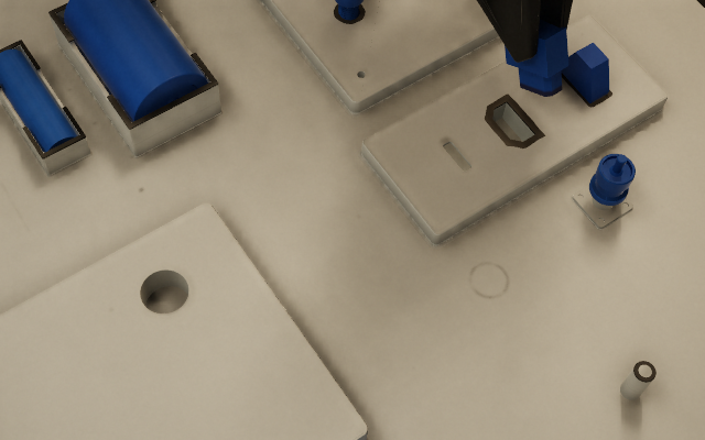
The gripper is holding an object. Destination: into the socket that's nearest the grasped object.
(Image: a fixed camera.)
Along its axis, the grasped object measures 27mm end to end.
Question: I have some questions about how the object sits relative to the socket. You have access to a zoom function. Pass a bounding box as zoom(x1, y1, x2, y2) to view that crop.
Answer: zoom(470, 40, 600, 170)
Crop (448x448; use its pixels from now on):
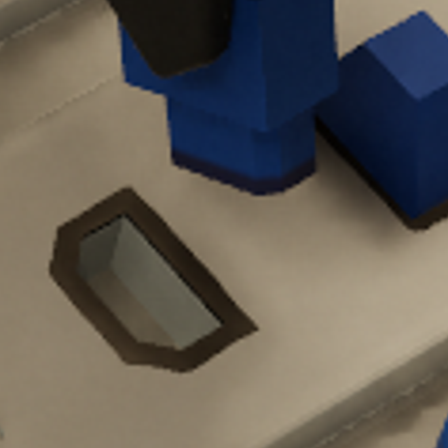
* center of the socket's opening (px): [141, 286]
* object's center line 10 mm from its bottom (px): [231, 88]
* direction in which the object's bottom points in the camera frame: [0.17, 0.80, 0.58]
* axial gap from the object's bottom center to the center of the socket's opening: 12.6 mm
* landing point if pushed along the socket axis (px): [216, 229]
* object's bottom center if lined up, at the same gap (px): [160, 224]
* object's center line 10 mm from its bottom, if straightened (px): [254, 113]
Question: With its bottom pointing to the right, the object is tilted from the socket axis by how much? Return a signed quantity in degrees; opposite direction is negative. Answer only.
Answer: +19
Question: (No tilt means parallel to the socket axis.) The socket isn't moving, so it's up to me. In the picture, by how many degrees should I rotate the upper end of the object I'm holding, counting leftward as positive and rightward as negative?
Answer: -19°
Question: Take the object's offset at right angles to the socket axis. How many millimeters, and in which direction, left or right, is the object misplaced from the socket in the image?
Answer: 6.2 mm, right
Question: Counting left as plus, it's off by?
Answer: -6.2 mm
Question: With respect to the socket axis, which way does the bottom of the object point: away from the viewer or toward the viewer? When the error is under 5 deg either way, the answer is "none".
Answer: toward
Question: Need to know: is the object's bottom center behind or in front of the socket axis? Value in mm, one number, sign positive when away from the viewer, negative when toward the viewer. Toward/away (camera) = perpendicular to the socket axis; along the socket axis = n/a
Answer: +10.8
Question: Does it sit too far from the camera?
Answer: Yes.
